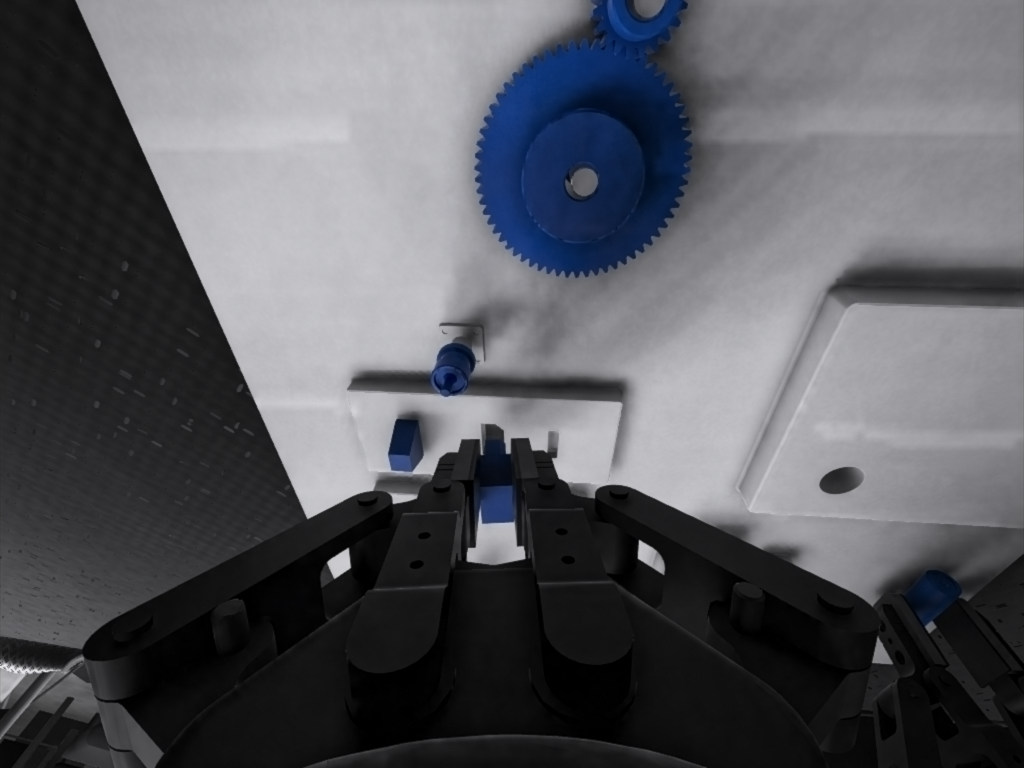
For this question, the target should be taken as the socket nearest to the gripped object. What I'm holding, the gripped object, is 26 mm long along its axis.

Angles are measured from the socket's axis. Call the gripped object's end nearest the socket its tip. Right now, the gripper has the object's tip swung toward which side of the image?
Left
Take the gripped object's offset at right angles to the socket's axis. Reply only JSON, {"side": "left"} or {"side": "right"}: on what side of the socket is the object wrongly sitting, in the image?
{"side": "right"}
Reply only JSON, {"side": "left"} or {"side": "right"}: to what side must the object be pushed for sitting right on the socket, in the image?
{"side": "left"}
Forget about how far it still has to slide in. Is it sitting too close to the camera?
Yes
